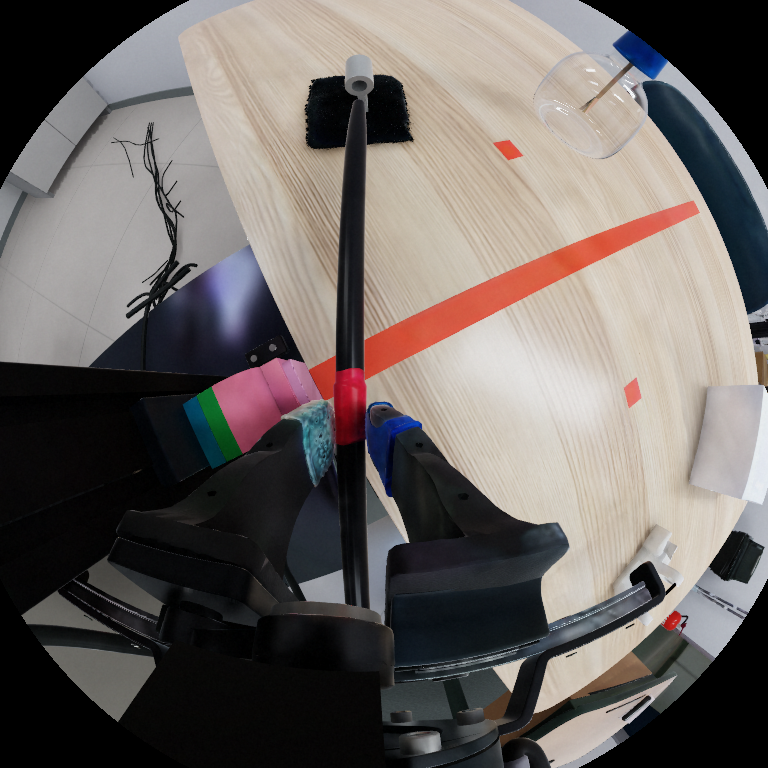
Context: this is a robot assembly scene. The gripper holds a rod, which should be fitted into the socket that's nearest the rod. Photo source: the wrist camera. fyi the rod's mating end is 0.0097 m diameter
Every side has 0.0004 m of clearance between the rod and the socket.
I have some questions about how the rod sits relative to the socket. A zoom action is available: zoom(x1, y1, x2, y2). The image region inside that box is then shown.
zoom(320, 60, 420, 160)
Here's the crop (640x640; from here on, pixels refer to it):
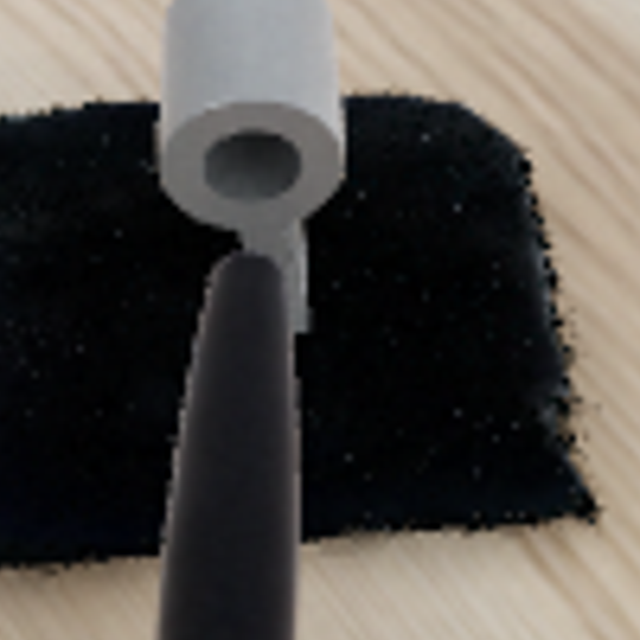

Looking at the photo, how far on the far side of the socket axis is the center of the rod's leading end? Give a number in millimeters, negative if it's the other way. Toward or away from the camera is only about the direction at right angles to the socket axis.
0.1

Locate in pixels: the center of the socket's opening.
(252, 166)

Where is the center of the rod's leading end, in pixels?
(249, 268)

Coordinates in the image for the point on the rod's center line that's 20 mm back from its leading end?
(241, 371)

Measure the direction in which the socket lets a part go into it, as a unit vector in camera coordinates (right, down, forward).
[-0.06, -1.00, -0.02]

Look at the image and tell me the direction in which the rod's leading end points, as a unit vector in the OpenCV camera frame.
[-0.01, -1.00, 0.04]

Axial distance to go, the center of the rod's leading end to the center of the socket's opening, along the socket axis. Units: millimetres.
21.2 mm

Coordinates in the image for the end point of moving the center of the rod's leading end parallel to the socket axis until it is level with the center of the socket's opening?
(246, 167)
